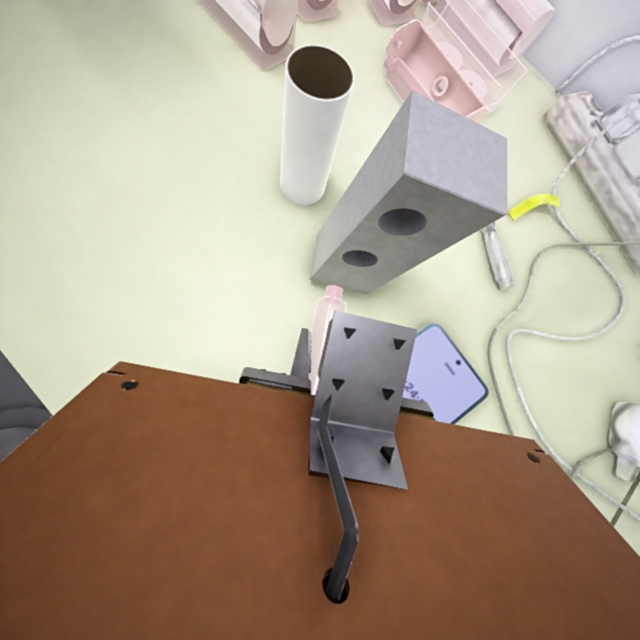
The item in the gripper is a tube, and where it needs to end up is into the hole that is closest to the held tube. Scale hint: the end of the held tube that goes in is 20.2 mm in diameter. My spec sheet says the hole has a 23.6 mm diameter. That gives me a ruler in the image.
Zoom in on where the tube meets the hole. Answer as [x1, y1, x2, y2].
[270, 200, 400, 330]
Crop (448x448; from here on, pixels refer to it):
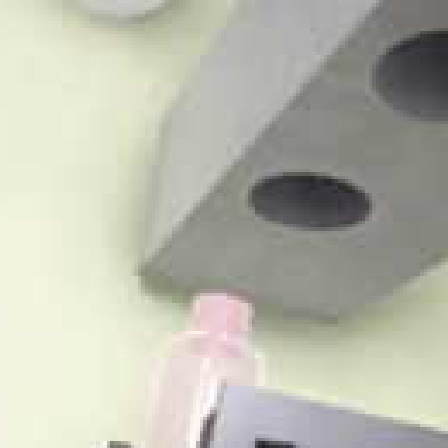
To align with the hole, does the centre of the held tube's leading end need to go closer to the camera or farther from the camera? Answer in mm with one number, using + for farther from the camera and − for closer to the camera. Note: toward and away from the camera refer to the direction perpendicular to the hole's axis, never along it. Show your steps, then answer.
Leading end at (222, 303), hole at (309, 203)
Gap along the axis ≈ 20.7 mm
Pushed straight in, it lands at (237, 205)
Its miss has a component of 10.4 px farther from the camera
Scale that way ≈ 2.35 px/mm
Offset = 10.4 / 2.35 = 4.4 mm
Answer: -4.4
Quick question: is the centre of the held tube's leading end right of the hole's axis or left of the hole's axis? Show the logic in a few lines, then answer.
Leading end at (222, 303), hole at (309, 203)
Gap along the axis ≈ 20.7 mm
Pushed straight in, it lands at (237, 205)
Its miss has a component of 70.8 px left
Scale that way ≈ 5.2 px/mm
Offset = 70.8 / 5.2 = 13.6 mm
Answer: left
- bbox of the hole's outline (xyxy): [247, 172, 372, 230]
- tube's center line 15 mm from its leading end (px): (208, 378)
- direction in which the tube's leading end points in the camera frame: [0.19, -0.96, 0.21]
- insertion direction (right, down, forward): [0.15, -0.96, 0.24]
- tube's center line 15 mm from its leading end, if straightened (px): (211, 378)
